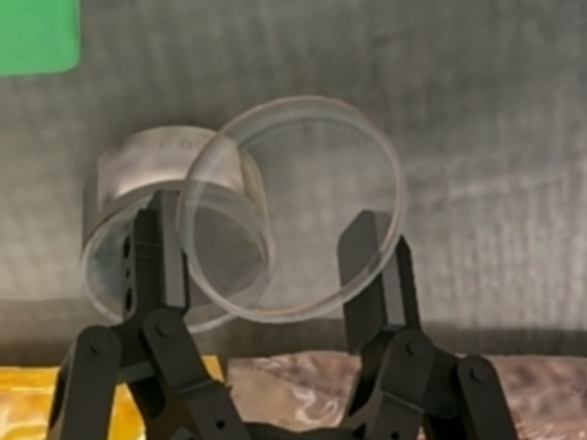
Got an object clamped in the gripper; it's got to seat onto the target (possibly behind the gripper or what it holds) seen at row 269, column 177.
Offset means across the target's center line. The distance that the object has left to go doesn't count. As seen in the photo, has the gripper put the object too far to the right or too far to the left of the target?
It has put it too far to the right.
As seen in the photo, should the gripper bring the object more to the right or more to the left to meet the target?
It should bring it more to the left.
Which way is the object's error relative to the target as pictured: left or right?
Right
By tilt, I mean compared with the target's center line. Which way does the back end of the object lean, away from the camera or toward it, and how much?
Toward the camera, 19.0 degrees.
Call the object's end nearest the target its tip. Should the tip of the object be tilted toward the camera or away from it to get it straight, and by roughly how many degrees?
Toward the camera, 19.0°
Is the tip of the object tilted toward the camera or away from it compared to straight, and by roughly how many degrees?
Away from the camera, 19.0°
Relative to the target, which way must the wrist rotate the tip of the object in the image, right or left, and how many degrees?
Right, 12.2 degrees
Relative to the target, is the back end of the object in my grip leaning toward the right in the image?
Yes
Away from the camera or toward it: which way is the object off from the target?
toward
